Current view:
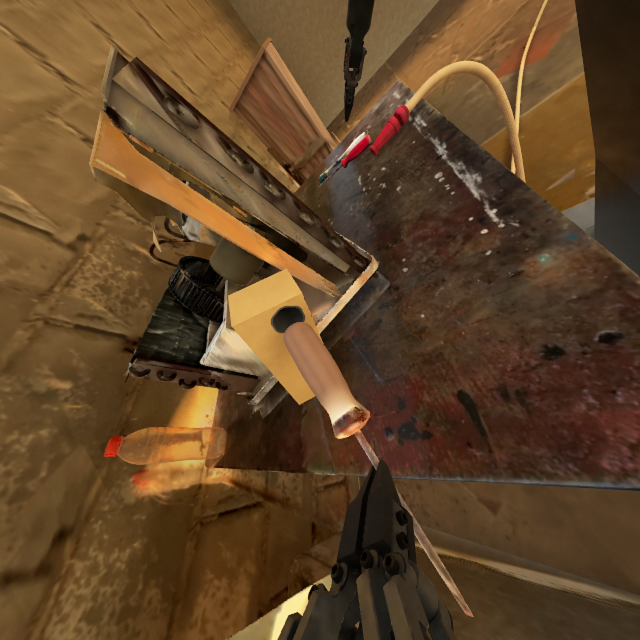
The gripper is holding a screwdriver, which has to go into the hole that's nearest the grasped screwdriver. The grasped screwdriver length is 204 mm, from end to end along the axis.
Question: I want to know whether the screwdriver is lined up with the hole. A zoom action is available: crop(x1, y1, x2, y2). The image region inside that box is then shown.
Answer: crop(220, 260, 420, 460)
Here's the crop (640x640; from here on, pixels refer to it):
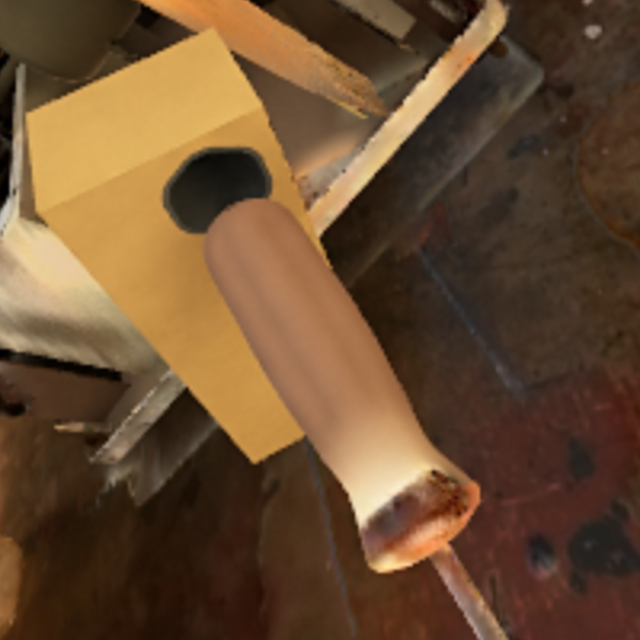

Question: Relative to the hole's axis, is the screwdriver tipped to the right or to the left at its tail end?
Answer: Right

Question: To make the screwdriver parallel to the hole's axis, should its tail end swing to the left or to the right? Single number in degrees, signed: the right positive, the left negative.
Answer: -6

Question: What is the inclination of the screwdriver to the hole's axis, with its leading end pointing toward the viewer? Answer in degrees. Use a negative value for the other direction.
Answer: 17

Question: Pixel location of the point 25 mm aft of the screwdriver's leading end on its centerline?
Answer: (276, 282)

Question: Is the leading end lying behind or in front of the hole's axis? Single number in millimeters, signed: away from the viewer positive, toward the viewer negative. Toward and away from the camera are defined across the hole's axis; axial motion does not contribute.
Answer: -1

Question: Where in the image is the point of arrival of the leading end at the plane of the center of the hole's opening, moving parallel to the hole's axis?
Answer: (223, 188)

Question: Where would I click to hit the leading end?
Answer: (237, 219)

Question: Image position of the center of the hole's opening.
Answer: (219, 191)
